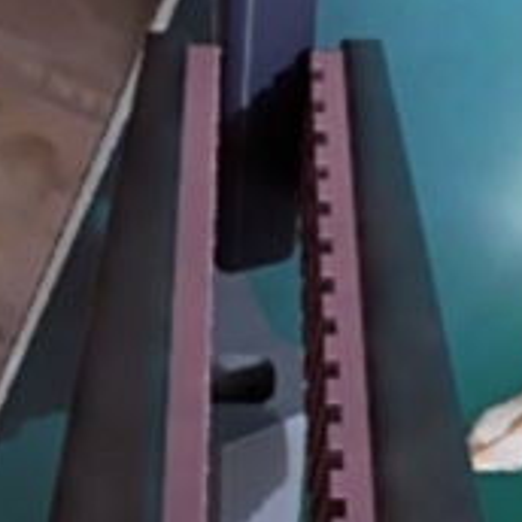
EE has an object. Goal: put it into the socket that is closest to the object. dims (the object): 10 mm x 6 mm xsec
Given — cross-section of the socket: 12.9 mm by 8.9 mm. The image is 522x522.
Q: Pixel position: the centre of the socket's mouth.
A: (223, 378)
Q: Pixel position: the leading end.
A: (250, 259)
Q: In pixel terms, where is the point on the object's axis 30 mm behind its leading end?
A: (264, 37)
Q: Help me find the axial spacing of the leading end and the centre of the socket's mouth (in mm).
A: 20.1 mm
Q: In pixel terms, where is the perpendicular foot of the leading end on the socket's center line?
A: (225, 258)
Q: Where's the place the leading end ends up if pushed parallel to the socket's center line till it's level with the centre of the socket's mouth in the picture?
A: (246, 380)
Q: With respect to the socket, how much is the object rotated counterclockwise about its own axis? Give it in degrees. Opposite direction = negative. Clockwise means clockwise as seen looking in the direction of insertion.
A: +22
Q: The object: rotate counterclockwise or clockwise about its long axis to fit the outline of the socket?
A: clockwise
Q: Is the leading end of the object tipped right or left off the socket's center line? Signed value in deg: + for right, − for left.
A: -1
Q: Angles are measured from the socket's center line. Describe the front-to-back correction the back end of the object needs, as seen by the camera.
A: Leaning away from the camera
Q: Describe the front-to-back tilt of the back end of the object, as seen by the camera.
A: Leaning toward the camera
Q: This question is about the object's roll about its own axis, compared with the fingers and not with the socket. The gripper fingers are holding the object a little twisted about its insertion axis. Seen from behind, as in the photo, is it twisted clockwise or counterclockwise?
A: Counterclockwise
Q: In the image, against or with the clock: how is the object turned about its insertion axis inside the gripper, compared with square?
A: against the clock
